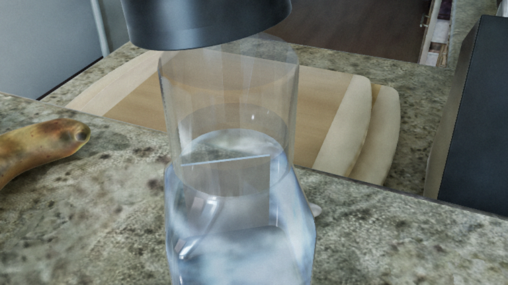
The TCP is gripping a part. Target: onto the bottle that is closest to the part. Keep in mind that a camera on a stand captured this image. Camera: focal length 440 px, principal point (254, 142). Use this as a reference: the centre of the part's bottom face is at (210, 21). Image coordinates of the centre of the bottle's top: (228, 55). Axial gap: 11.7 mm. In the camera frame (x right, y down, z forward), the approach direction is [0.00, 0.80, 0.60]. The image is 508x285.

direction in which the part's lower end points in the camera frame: [0.16, 0.84, 0.51]
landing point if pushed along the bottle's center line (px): (213, 57)
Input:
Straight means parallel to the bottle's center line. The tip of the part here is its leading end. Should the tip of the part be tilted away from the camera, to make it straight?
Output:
Yes
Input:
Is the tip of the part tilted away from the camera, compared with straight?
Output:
No
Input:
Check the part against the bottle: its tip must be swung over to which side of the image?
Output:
Left
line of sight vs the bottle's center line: 64.3°
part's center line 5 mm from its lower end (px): (207, 4)
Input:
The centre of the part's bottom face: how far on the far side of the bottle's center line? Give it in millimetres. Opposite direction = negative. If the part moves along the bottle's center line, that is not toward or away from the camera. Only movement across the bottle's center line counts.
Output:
-1
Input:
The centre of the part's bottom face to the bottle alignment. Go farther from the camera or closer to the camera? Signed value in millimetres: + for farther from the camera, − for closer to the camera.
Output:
1
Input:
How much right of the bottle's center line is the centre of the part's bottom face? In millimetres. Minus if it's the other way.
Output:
-5
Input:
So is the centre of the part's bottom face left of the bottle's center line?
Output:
yes
